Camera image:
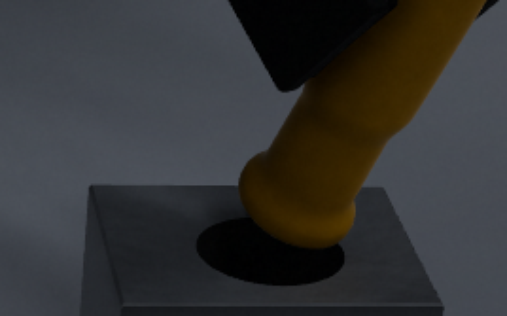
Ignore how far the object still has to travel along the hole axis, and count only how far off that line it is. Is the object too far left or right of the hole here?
right
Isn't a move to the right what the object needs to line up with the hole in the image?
No
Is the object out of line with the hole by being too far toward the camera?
No
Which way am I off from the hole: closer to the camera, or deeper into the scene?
Deeper into the scene.
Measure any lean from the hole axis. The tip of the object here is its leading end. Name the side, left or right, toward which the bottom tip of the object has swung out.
left
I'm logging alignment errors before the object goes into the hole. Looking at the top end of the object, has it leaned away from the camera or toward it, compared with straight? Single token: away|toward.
toward
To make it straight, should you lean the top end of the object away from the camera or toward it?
away
